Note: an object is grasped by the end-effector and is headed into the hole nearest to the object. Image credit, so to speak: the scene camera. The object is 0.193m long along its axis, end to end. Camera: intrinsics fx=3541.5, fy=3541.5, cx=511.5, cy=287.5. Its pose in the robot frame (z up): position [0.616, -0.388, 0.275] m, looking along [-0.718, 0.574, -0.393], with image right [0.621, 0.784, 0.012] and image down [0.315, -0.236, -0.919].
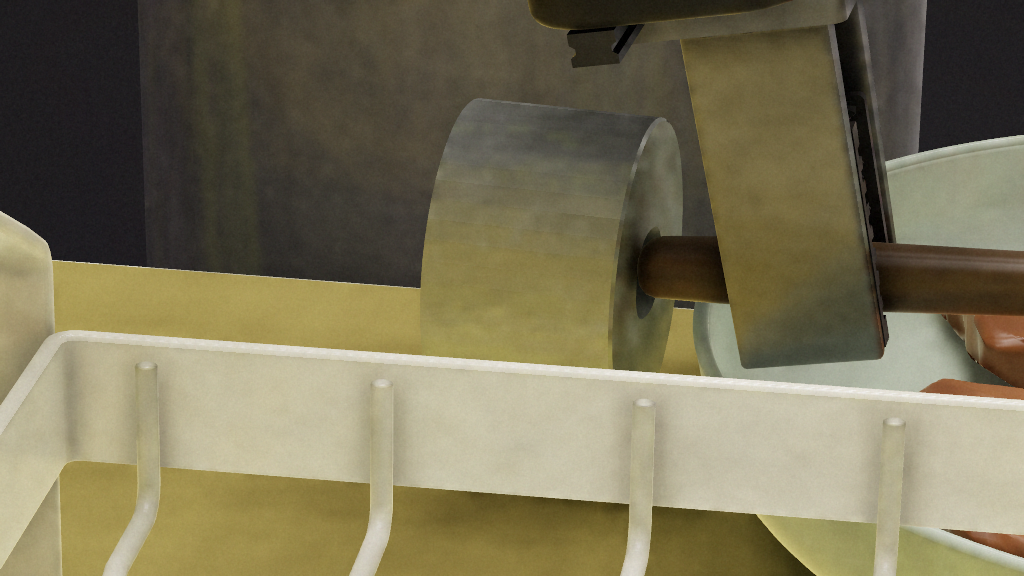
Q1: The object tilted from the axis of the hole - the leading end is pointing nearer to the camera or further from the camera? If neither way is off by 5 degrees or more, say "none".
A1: none
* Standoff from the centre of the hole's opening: 0.5 mm
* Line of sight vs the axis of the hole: 78.4 degrees
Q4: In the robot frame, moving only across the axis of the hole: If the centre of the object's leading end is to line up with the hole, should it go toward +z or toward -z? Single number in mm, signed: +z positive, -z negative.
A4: -4.6
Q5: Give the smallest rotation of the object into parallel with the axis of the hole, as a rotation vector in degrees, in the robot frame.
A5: [-3, 4, -1]
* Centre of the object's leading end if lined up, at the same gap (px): (651, 273)
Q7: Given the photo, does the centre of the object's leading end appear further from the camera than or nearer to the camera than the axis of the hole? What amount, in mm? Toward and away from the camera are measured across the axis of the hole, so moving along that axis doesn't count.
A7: Nearer, 9.5 mm
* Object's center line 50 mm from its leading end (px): (937, 277)
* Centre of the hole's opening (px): (648, 272)
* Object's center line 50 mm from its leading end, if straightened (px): (936, 300)
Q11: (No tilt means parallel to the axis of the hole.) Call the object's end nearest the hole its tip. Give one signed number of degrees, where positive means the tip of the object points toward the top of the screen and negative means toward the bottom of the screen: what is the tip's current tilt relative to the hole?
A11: -4.5
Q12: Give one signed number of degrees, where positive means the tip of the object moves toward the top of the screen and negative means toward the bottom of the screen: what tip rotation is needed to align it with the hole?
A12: 4.5
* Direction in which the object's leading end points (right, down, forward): [-0.97, -0.04, 0.25]
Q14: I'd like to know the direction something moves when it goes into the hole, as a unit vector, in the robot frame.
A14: [-0.81, -0.59, 0.00]
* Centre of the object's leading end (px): (641, 266)
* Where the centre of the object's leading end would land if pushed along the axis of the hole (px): (638, 266)
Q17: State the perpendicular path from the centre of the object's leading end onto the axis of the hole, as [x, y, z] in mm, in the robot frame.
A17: [-5.0, 6.8, -4.6]
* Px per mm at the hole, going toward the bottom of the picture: 5.9
